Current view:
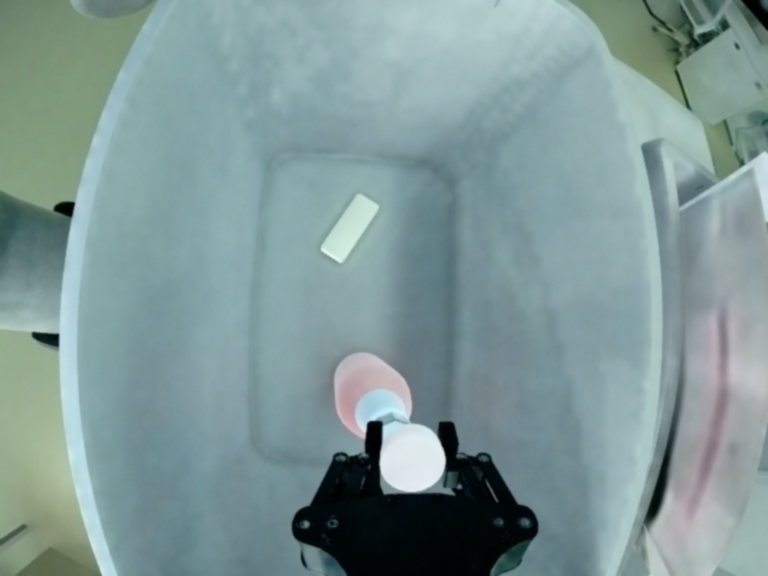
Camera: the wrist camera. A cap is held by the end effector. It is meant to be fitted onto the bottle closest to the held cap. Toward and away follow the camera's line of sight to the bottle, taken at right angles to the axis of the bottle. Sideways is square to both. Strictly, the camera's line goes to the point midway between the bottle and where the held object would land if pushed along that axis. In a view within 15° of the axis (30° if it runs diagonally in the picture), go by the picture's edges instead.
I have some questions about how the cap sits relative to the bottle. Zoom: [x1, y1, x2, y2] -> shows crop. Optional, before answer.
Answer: [340, 370, 460, 490]
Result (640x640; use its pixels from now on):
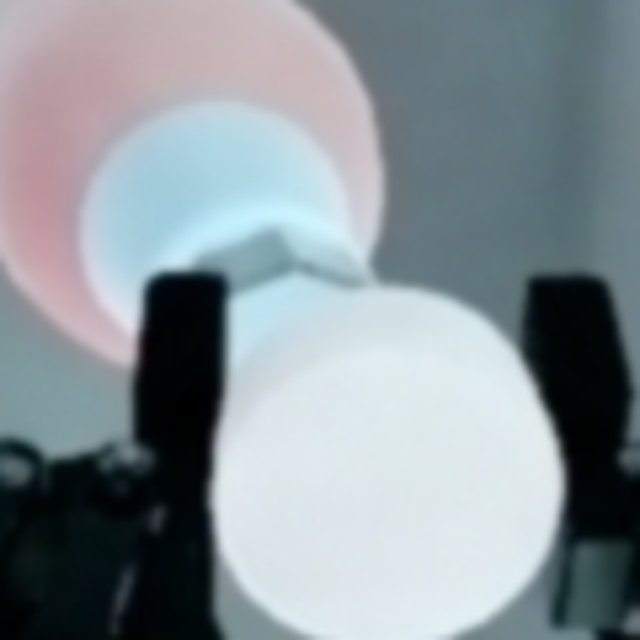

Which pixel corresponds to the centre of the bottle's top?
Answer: (292, 370)

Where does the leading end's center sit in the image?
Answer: (379, 436)

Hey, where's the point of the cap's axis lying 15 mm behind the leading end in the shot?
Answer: (388, 497)

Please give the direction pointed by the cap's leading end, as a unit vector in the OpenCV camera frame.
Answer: [0.02, 0.11, 0.99]

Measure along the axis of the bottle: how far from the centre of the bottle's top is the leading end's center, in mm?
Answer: 22 mm

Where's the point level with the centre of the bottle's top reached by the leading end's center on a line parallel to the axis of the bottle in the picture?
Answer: (330, 361)

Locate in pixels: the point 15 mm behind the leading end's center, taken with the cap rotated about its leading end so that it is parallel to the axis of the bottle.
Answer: (419, 497)

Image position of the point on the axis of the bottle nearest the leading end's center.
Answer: (337, 447)

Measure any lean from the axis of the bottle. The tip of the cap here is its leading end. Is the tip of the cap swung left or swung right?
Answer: It's swung right.

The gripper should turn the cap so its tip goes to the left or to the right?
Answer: So the tip goes to the left.
